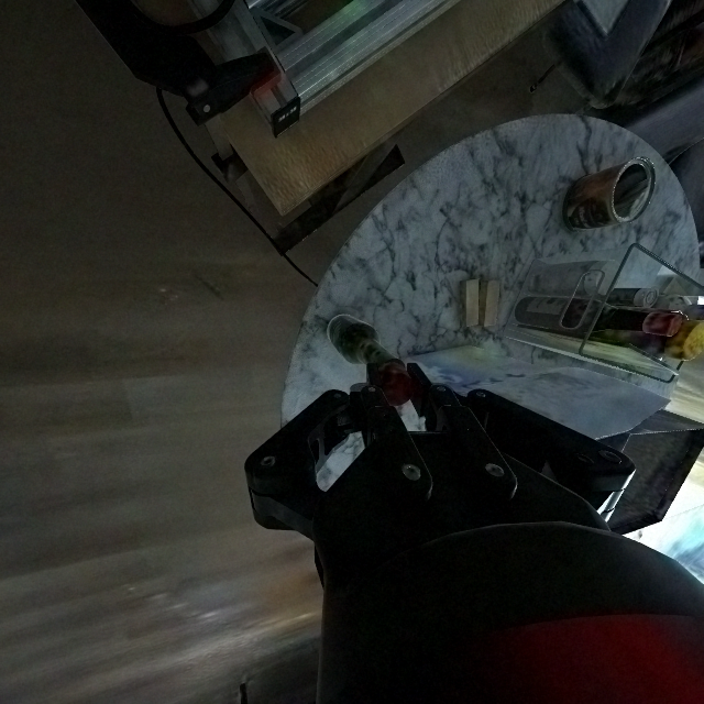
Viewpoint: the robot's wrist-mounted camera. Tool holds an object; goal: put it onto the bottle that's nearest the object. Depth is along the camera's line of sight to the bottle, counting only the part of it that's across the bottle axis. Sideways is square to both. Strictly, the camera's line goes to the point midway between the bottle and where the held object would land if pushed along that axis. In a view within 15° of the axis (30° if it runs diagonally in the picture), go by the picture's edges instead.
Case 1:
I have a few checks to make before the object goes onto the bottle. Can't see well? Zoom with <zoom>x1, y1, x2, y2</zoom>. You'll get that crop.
<zoom>330, 330, 450, 450</zoom>
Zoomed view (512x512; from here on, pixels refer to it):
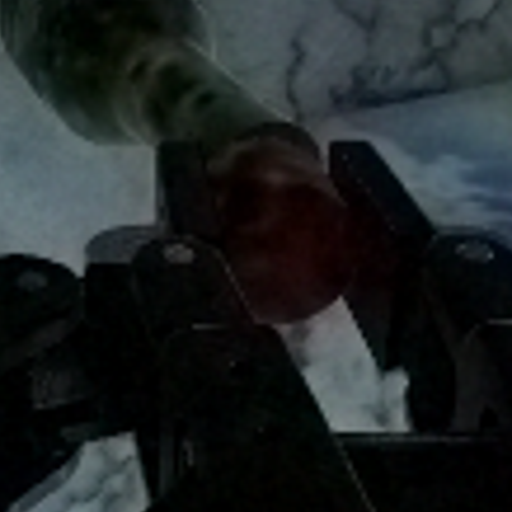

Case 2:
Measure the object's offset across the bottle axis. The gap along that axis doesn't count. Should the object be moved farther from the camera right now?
Yes

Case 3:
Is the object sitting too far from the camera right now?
No

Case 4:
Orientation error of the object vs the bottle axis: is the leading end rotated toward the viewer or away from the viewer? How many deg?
away, 8°

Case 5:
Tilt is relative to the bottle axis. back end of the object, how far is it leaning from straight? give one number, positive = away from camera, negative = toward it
-8°
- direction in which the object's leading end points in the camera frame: [-0.02, -0.34, 0.94]

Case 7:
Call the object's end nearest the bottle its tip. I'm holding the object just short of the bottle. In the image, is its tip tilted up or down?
Up
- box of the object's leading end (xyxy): [187, 137, 331, 269]
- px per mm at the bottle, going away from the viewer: 4.7
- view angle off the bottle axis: 32°

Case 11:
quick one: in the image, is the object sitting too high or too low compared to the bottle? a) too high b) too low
b

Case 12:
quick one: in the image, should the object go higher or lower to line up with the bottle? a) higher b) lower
a
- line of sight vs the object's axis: 28°
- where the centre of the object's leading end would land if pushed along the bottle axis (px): (234,182)
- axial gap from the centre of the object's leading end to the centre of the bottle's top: 11.1 mm
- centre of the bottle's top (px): (270,176)
